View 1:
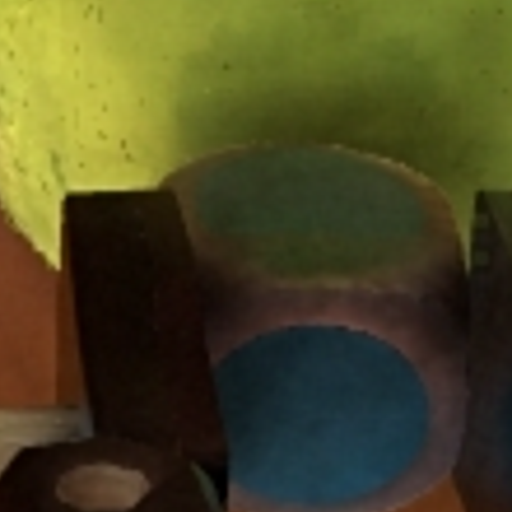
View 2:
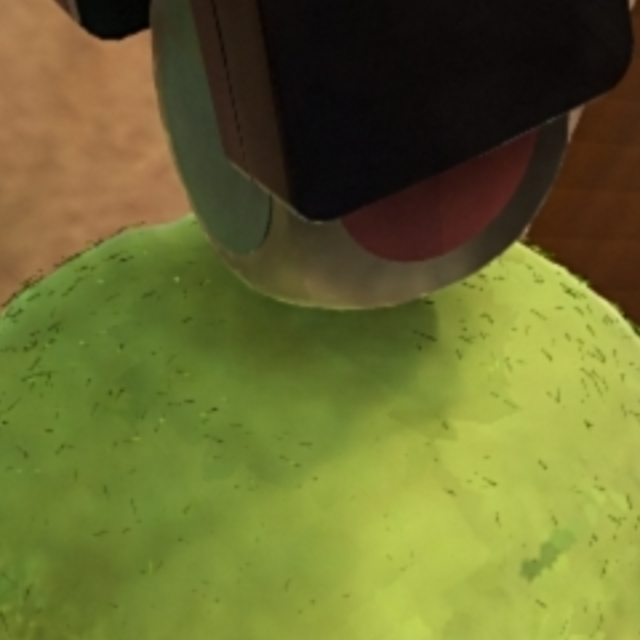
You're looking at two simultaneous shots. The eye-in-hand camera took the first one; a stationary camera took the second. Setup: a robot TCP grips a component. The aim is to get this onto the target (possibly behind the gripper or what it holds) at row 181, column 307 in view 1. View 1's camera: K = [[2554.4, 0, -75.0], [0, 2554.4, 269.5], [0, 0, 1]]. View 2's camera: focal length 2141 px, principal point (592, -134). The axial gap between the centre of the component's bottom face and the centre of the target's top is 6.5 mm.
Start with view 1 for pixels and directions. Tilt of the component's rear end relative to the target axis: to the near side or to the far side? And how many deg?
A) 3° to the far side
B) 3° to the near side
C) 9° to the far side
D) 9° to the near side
B
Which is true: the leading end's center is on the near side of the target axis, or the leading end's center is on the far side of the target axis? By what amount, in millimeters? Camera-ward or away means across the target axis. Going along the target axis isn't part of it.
2.1 mm to the far side
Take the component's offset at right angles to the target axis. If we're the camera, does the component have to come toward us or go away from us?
toward us
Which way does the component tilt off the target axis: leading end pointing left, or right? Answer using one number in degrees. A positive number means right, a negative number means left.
-11
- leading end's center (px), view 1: (286, 251)
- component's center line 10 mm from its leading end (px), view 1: (304, 324)
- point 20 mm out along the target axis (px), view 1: (289, 331)
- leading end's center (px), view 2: (360, 220)
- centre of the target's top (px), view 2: (318, 305)
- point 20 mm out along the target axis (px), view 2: (330, 37)
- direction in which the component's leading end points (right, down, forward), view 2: [0.04, 0.93, 0.37]
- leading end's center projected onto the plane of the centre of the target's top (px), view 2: (355, 303)
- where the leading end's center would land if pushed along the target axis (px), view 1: (292, 204)
